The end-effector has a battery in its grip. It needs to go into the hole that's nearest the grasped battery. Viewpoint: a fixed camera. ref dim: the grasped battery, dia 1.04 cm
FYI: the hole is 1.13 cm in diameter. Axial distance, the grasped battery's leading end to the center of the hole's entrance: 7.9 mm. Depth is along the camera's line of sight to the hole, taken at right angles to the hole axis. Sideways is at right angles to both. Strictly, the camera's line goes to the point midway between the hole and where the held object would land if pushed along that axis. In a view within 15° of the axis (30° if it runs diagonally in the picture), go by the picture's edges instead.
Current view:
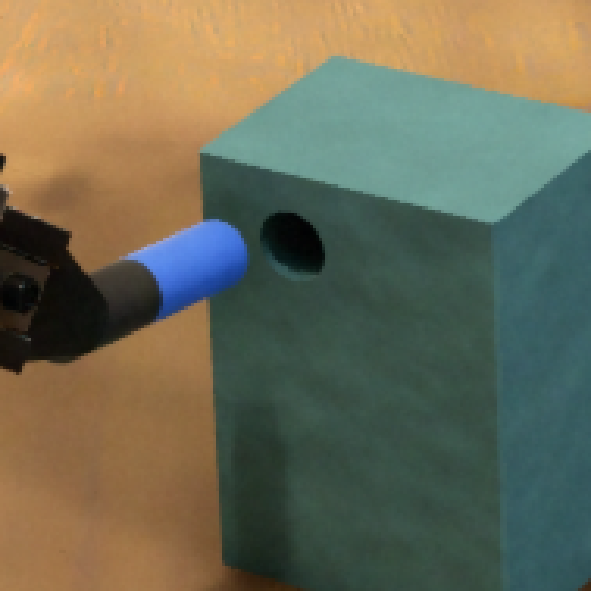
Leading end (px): (223,251)
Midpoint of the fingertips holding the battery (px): (80,321)
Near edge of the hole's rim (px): (315,229)
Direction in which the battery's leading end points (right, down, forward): [0.60, -0.22, 0.77]
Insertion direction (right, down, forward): [0.61, -0.37, 0.70]
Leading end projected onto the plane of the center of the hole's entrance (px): (252,230)
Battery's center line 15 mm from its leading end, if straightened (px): (166,293)
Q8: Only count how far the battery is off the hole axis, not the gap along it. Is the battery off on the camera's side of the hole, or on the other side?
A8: the other side
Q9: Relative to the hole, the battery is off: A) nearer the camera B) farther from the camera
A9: B
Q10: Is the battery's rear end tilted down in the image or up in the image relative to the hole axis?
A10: Up
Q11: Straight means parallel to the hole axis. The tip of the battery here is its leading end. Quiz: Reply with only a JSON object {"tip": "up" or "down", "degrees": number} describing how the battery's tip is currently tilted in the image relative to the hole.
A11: {"tip": "down", "degrees": 7}
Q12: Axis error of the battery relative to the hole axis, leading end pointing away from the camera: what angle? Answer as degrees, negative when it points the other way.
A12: 7
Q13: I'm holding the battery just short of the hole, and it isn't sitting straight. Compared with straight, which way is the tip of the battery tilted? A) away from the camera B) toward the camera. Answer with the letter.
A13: A
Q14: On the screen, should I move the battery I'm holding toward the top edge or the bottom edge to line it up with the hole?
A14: bottom
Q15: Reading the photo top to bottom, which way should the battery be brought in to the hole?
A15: Toward the bottom
